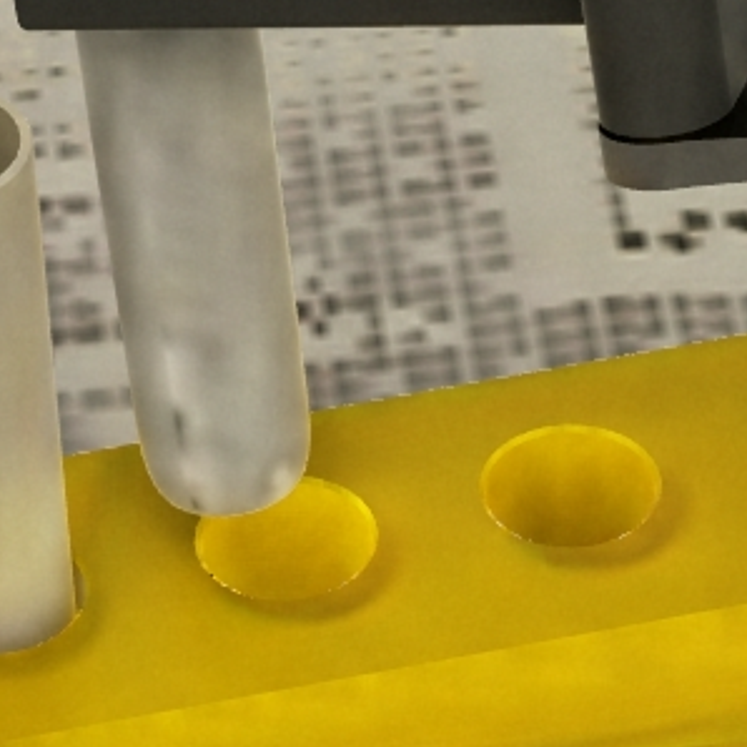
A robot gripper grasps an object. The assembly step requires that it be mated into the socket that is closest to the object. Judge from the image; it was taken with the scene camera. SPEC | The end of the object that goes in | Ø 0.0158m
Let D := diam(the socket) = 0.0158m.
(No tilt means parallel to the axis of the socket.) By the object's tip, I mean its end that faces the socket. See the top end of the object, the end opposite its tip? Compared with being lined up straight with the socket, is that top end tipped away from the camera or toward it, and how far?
Away from the camera, 16.3 degrees.
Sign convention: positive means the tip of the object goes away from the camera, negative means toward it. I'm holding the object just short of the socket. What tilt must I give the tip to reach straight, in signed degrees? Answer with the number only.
16.3
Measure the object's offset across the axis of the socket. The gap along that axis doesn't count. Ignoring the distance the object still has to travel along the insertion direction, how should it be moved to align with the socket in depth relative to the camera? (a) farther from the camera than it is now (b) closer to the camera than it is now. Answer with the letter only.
b
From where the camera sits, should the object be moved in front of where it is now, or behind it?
in front
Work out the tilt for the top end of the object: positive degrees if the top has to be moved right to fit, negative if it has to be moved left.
+4.0°
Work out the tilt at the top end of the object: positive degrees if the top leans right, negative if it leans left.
-4.0°
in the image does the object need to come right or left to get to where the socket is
right
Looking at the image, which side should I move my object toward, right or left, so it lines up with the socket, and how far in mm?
Right, 4.6 mm
